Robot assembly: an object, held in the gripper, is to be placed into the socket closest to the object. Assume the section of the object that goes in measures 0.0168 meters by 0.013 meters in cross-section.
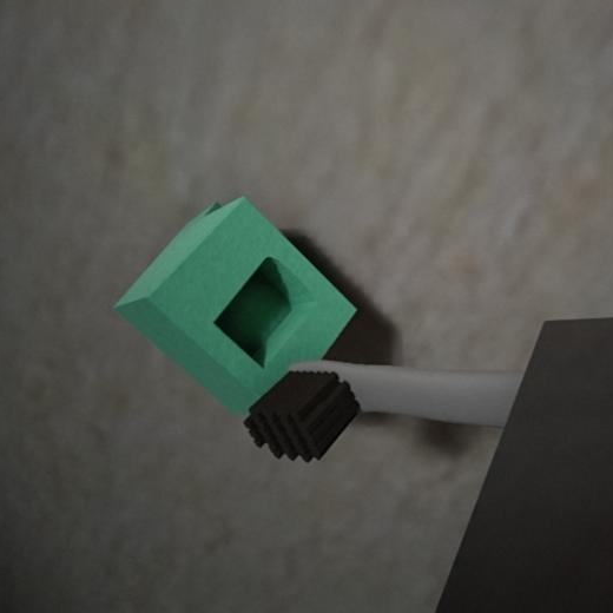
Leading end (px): (273, 406)
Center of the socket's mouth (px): (268, 310)
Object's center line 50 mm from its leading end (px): (458, 418)
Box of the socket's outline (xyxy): [210, 251, 320, 371]
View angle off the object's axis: 38.2 degrees
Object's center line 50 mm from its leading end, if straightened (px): (406, 413)
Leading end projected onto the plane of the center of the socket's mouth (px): (253, 405)
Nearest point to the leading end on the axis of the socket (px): (287, 306)
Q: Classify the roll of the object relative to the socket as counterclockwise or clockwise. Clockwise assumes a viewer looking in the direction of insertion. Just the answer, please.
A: Clockwise
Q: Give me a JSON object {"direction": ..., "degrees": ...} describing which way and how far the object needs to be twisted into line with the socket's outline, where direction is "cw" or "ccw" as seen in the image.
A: {"direction": "ccw", "degrees": 13.9}
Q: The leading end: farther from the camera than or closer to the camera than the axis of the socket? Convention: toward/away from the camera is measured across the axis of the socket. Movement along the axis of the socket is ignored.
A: Closer
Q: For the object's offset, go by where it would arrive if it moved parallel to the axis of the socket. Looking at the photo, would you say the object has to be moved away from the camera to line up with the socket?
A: Yes
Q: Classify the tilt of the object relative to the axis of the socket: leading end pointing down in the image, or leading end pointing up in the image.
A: Up
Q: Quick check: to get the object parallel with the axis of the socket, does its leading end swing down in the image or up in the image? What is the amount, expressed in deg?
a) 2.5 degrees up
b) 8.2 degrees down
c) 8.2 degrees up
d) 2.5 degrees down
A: d
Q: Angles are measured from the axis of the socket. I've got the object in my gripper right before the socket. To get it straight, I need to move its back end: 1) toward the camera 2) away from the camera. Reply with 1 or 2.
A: 1
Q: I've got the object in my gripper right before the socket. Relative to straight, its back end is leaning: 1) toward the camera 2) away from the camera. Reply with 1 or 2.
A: 2
